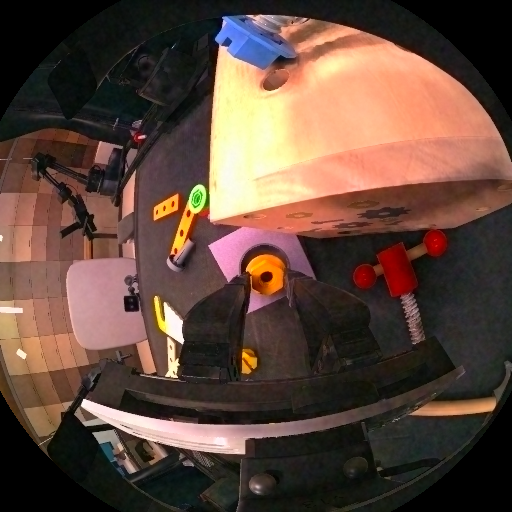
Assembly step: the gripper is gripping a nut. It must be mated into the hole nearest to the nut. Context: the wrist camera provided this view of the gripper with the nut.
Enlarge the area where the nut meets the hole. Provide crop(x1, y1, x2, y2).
crop(190, 220, 290, 320)
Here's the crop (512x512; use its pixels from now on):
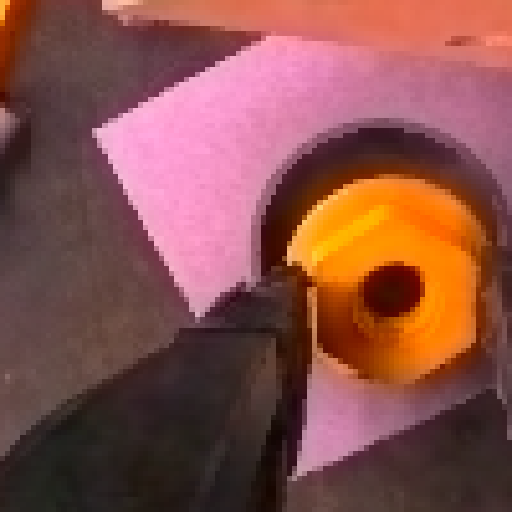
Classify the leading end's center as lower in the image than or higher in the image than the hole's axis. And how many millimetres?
Lower, 4.0 mm
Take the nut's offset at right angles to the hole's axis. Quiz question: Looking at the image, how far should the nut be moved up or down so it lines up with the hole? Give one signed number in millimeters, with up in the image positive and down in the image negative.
+4.0 mm
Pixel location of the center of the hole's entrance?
[382, 251]
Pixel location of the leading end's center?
[390, 280]
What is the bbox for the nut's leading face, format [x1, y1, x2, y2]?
[283, 175, 496, 379]
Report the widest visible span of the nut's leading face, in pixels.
214 px
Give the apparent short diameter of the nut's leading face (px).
203 px
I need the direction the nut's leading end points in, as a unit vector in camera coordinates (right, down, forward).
[-0.01, -0.20, 0.98]
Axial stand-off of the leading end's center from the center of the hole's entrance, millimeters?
Hard to tell from nearly end-on: probably 0 to 10 mm. A look from the side would help.
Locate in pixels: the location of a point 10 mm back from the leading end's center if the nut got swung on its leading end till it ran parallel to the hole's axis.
[393, 298]
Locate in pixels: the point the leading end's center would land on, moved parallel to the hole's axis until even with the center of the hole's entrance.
[389, 275]
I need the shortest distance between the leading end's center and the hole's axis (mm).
4.2 mm
